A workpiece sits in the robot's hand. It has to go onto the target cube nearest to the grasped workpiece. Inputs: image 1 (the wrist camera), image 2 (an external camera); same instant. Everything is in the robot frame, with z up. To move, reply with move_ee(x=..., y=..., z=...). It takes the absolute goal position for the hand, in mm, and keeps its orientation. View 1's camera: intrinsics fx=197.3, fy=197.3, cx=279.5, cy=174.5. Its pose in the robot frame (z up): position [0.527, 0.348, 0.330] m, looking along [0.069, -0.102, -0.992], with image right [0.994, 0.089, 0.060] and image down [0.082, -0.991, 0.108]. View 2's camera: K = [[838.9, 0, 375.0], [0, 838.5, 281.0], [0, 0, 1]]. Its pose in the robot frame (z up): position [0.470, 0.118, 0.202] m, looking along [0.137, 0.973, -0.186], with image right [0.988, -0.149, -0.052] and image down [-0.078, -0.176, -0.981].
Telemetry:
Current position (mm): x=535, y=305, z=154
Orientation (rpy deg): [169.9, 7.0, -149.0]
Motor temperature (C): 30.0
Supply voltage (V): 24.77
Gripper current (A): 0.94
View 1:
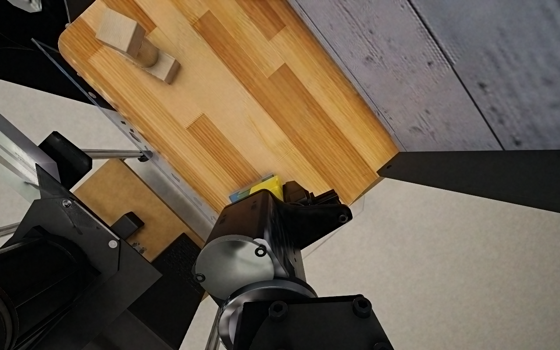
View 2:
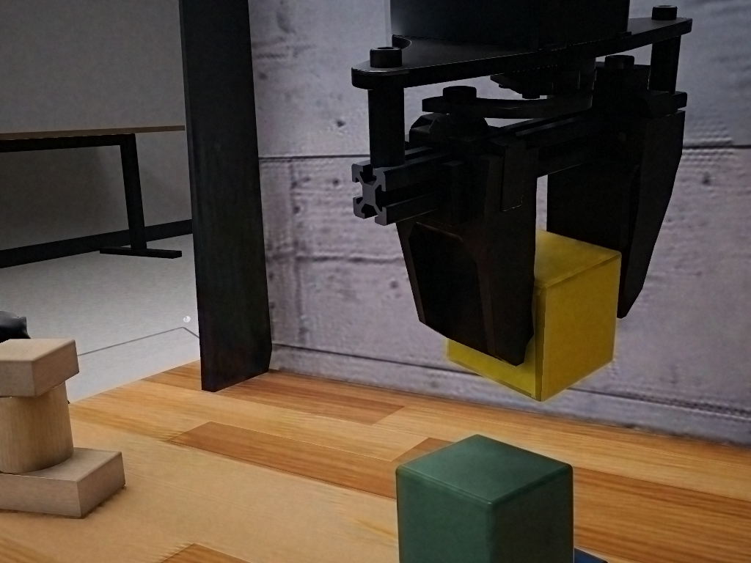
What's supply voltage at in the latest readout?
24.77 V
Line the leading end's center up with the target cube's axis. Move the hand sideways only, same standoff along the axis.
move_ee(x=519, y=291, z=154)
